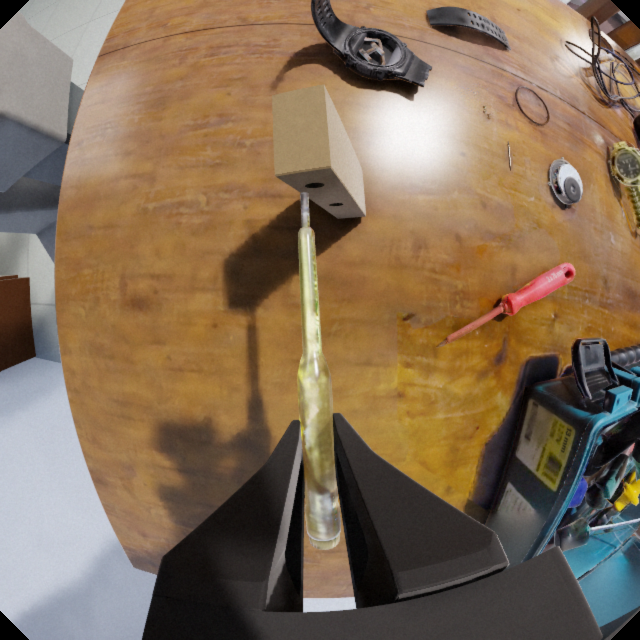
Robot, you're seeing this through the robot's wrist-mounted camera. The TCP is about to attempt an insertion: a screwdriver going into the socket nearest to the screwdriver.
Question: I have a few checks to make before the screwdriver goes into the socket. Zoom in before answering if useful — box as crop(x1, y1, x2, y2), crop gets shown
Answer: crop(240, 150, 360, 270)
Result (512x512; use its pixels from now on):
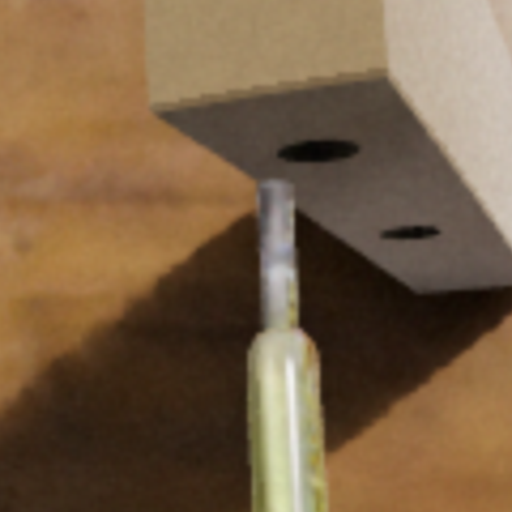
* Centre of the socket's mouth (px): [318, 151]
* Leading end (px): [274, 182]
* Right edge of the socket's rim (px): [361, 149]
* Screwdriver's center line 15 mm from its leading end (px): [281, 346]
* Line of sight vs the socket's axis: 74°
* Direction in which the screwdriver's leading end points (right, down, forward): [-0.05, -1.00, -0.03]
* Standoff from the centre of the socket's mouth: 2 mm
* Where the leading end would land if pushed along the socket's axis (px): [272, 159]
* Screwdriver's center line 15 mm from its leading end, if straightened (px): [284, 351]

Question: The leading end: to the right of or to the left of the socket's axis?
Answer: Left

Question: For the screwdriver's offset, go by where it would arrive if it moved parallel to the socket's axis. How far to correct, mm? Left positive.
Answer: -4 mm

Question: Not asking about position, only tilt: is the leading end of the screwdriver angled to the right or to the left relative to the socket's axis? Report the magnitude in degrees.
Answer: 1° right
